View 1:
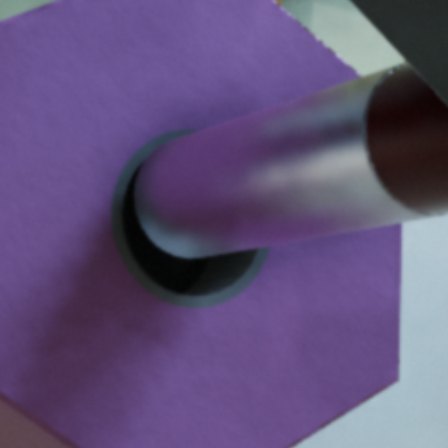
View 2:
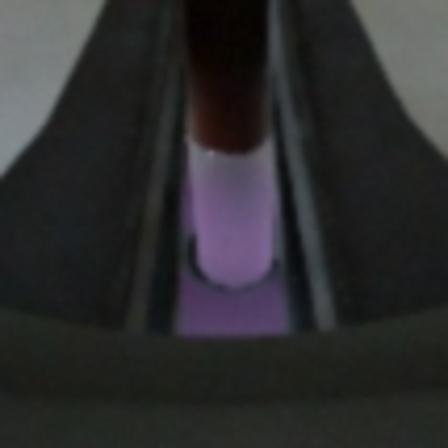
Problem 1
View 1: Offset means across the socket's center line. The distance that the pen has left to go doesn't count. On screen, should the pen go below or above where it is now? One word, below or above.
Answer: below
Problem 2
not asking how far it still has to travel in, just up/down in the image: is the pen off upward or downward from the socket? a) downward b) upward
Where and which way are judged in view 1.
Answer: b
